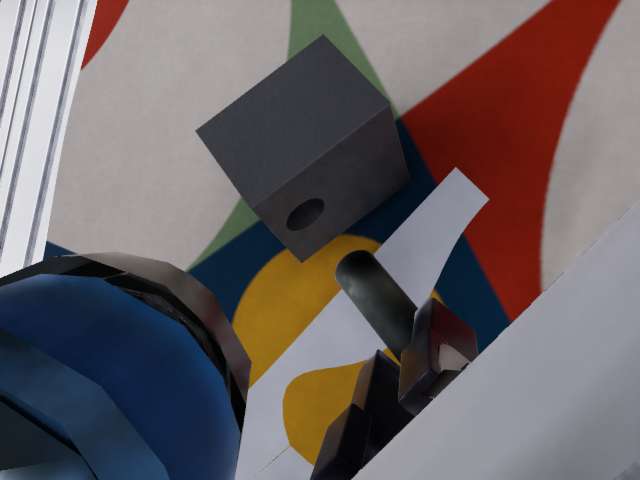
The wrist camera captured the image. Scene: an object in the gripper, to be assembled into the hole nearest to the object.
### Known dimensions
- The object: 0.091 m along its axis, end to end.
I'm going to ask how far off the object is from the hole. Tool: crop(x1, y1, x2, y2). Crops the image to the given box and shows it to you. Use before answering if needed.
crop(200, 70, 480, 350)
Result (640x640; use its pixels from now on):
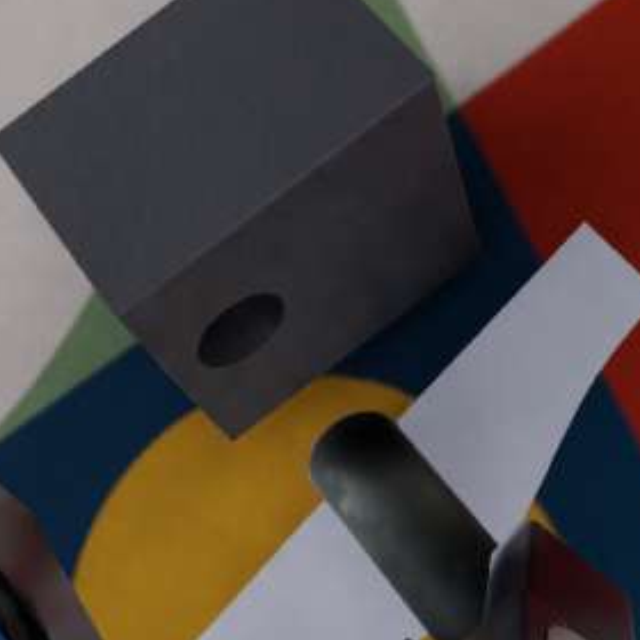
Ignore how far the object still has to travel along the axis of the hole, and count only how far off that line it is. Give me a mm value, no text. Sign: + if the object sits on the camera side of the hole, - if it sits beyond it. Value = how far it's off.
2
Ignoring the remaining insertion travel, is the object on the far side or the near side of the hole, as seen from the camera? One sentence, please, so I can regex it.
It is on the near side.
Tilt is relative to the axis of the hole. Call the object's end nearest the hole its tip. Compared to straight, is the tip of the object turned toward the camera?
No
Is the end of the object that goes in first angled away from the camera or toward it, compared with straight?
away
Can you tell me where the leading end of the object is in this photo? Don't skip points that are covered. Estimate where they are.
x=336, y=432
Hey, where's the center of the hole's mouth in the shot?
x=241, y=331
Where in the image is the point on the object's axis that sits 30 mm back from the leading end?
x=456, y=580
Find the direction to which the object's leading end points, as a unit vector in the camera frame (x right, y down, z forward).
[-0.53, -0.67, 0.52]
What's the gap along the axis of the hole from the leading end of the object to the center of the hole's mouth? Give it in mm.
25 mm
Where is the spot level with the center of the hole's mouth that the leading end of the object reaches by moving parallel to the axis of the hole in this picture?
x=248, y=318
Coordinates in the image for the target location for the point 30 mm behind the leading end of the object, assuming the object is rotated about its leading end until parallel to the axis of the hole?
x=456, y=587
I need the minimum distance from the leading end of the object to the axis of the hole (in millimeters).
3 mm
